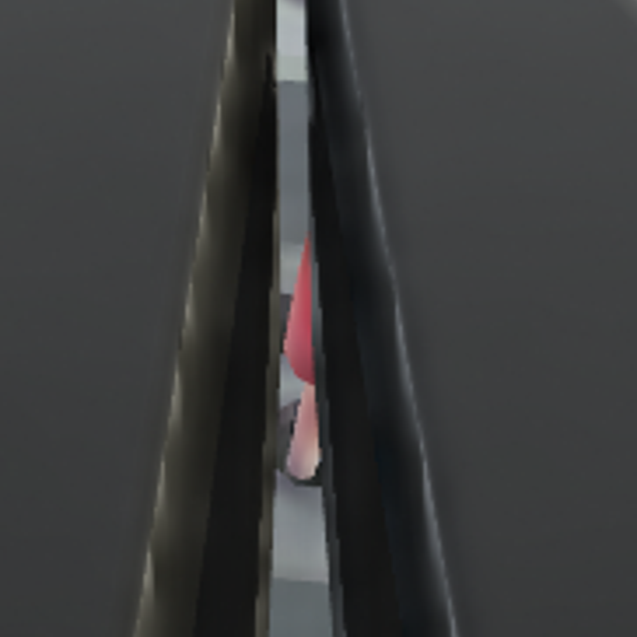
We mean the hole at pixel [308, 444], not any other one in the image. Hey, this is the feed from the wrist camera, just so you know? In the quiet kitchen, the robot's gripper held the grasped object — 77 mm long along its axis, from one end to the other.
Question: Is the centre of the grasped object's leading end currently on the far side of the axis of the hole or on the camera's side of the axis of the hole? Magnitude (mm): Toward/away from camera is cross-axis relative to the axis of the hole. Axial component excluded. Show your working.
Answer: Bottom at [304, 467], hole at [308, 444]
Gap along the axis ≈ 1.5 mm
Pushed straight in, it lands at [300, 488]
Its miss has a component of 44.8 px towards the camera
Scale that way ≈ 18.79 px/mm
Offset = 44.8 / 18.79 = 2.4 mm
So: camera's side, 2.4 mm

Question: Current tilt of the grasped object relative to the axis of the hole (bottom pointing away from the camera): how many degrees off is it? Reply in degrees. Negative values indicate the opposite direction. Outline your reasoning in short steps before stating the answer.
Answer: Bottom at [304, 467]
20 mm back along its center line: [291, 187]
If it were straight, that would be at [363, 160]
The difference has a component of 37.0 px towards the camera
At about 18.88 px/mm, that's 37.0 / 18.88 = 2.0 mm
Its upper end leans asin(2.0 / 20) = 6° that way, so its bottom points away from the camera
So: 6

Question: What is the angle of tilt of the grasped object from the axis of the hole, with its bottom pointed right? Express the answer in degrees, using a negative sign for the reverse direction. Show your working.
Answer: Bottom at [304, 467]
20 mm back along its center line: [291, 187]
If it were straight, that would be at [363, 160]
The difference has a component of 64.7 px left
At about 24.63 px/mm, that's 64.7 / 24.63 = 2.6 mm
Its upper end leans asin(2.6 / 20) = 7° that way, so its bottom points right
So: 7

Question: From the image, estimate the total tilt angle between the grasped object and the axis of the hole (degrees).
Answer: 9°
